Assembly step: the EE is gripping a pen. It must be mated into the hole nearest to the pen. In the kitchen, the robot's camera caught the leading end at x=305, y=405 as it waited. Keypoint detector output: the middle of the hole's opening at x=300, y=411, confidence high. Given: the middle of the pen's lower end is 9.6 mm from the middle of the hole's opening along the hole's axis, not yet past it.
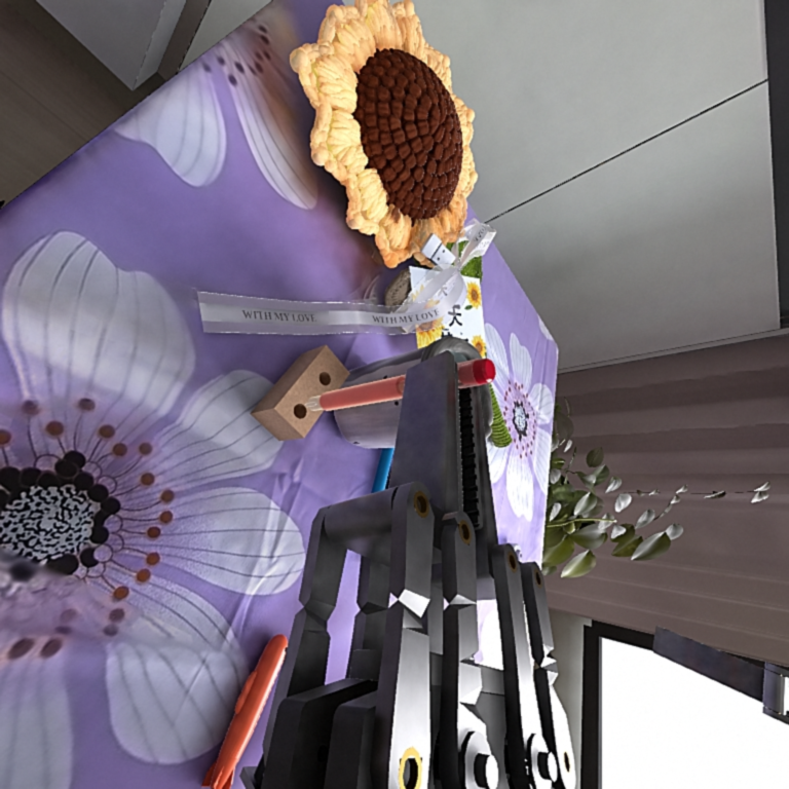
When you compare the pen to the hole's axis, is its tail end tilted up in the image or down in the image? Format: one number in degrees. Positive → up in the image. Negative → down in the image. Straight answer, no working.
-0.7

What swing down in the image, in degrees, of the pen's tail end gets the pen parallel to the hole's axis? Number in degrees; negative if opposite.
-0.7

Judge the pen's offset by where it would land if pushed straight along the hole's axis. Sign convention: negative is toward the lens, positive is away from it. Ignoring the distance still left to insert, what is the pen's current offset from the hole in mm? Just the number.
-2

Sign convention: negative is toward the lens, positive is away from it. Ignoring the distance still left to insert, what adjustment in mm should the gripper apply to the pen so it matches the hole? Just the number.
2

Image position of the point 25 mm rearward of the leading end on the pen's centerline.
x=331, y=400

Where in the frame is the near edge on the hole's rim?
x=293, y=412

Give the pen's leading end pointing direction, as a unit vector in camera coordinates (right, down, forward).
[-0.73, 0.13, 0.67]

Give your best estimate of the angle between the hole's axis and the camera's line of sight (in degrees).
33.5

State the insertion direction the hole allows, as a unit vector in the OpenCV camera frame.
[-0.73, 0.14, 0.67]

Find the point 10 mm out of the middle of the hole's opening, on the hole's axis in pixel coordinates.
x=309, y=409

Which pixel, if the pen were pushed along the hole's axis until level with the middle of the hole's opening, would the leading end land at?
x=296, y=407

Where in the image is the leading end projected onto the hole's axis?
x=309, y=409
